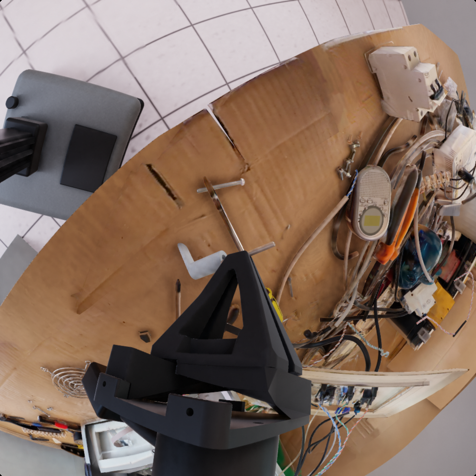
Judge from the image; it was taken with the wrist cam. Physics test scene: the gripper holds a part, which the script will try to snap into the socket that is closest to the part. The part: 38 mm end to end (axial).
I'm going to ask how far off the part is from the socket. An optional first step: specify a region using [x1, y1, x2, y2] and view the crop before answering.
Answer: [170, 200, 270, 300]
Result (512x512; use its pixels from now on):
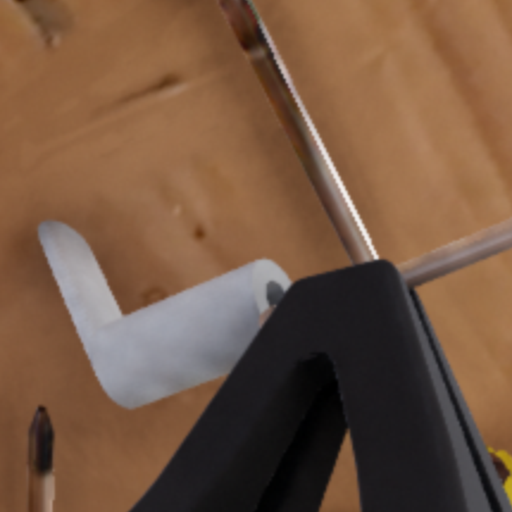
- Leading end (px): (264, 333)
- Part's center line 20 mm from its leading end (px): (402, 276)
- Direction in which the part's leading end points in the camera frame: [-0.87, 0.39, 0.30]
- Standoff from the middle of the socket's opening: 0.3 mm
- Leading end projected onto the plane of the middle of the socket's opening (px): (263, 333)
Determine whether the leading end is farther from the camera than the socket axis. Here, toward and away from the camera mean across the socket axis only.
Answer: No
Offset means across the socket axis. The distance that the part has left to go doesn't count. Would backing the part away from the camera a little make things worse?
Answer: No
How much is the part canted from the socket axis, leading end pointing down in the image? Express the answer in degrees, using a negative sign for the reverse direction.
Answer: 0.7
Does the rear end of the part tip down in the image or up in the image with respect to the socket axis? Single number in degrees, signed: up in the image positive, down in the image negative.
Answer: 0.7
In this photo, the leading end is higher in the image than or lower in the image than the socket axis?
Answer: Lower
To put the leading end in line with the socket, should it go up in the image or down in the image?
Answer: Up
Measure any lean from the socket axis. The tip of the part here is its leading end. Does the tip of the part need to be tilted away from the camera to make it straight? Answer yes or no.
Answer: yes
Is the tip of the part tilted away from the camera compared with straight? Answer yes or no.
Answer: no
